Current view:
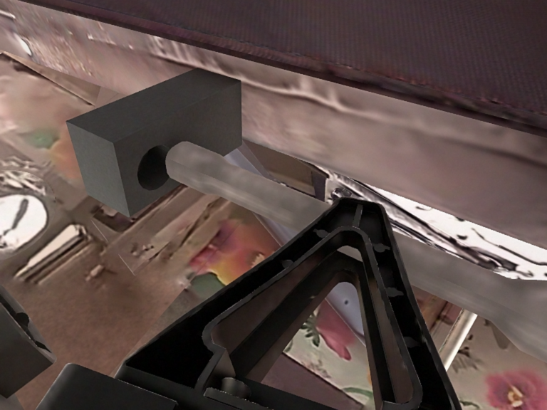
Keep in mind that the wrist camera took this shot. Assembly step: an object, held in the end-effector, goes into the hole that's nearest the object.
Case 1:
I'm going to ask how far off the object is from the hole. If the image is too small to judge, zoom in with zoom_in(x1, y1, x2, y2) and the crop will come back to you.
zoom_in(90, 60, 320, 290)
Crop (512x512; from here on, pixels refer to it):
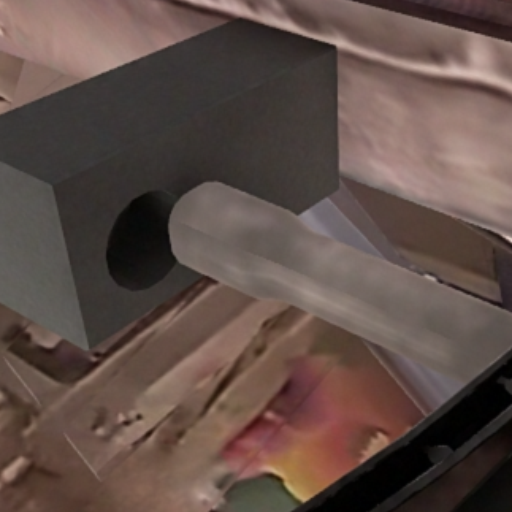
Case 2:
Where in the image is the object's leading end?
[190, 219]
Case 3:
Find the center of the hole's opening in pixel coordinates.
[148, 241]
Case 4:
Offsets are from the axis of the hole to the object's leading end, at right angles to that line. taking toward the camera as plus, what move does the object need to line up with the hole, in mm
+2.0 mm
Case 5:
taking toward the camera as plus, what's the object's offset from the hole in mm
-2.0 mm
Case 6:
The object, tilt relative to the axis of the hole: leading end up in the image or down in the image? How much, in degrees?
0°
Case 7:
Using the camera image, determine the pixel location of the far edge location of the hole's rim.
[180, 255]
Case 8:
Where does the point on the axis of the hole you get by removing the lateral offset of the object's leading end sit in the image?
[167, 250]
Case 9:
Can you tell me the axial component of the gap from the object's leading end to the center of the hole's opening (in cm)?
0.44
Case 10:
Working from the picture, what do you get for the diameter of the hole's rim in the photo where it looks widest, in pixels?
107
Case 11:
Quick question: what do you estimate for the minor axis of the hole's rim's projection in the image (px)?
73
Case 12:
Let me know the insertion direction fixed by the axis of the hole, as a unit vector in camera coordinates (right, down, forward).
[-0.82, -0.37, 0.43]
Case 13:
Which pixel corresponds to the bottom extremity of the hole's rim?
[125, 290]
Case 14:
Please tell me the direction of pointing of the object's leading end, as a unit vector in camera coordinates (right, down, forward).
[-0.82, -0.36, 0.43]
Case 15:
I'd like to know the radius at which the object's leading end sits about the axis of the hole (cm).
0.66
